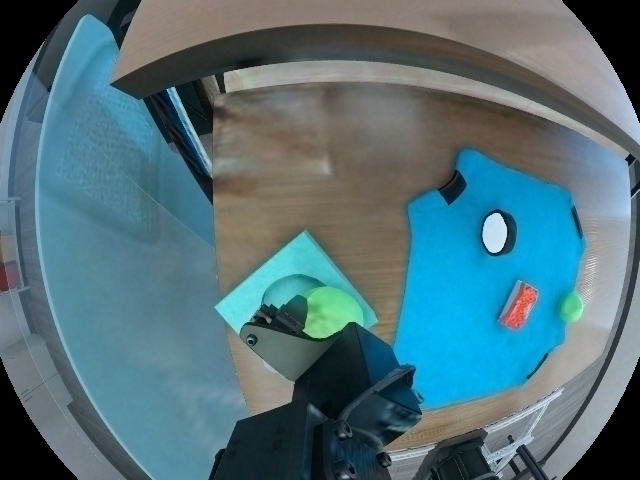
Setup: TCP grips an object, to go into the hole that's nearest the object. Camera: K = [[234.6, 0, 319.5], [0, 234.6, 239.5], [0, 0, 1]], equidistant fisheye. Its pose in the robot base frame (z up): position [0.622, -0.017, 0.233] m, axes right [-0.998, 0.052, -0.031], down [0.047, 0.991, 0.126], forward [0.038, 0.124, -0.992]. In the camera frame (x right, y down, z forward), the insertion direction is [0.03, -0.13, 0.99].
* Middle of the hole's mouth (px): [298, 313]
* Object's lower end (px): [324, 322]
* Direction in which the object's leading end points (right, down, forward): [0.02, -0.10, 0.99]
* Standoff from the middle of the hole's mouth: 2.7 mm
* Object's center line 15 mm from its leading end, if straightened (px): [323, 331]
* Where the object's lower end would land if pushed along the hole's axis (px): [324, 321]
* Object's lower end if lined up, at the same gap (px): [298, 314]
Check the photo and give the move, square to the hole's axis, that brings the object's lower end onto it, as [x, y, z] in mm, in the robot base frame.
[20.7, -8.2, 0.0]
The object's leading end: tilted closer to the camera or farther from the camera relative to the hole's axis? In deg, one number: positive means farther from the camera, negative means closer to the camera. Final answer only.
1
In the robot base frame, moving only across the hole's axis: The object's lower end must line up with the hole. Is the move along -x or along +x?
+x
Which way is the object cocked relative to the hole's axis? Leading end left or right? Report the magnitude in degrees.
0°
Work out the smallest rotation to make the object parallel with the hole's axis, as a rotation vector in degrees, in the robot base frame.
[-1, 1, 0]
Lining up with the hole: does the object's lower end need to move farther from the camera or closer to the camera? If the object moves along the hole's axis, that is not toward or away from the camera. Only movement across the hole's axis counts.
Closer
